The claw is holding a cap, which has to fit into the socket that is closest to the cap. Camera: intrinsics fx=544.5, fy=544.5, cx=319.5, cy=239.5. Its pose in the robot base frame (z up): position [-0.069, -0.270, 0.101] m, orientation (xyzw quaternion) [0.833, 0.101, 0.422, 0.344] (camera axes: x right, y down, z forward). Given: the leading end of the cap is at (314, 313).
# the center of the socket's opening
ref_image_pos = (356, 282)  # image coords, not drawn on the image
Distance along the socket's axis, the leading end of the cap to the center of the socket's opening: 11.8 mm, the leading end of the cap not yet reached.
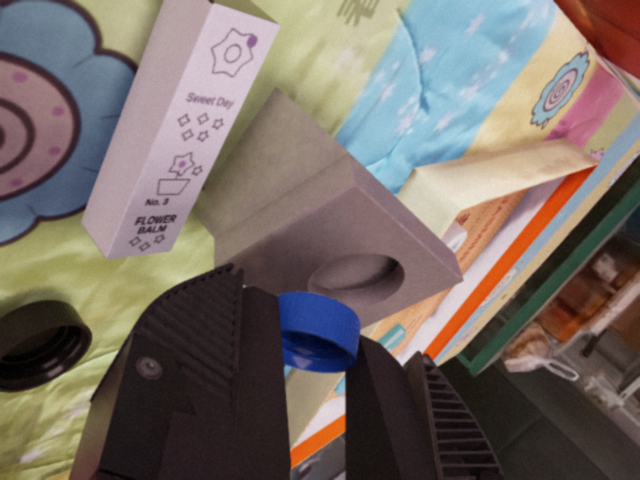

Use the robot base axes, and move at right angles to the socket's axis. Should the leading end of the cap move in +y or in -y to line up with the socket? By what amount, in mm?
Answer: 5.9 mm +y
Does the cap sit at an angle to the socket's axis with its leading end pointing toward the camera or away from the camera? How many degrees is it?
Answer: 3.8° toward
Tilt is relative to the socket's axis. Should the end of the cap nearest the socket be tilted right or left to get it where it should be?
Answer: left
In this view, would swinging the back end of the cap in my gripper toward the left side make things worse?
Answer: Yes
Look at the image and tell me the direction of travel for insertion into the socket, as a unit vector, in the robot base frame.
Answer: [0.51, 0.22, -0.83]
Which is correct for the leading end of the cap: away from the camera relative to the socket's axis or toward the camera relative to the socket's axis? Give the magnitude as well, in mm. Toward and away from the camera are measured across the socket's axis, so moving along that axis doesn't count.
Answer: 3.6 mm toward
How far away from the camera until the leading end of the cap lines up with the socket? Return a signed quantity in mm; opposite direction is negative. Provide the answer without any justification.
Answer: 3.6
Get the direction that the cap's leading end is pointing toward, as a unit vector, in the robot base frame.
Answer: [0.64, 0.44, -0.63]
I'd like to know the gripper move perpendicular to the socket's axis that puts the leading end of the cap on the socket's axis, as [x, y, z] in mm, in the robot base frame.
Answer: [11.7, 5.9, 8.7]
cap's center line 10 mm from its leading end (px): (308, 341)
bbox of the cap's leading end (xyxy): [269, 289, 361, 334]
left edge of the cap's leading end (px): (269, 306)
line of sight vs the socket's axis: 56.3°
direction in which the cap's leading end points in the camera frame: [0.21, -0.82, 0.54]
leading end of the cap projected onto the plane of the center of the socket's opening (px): (311, 283)
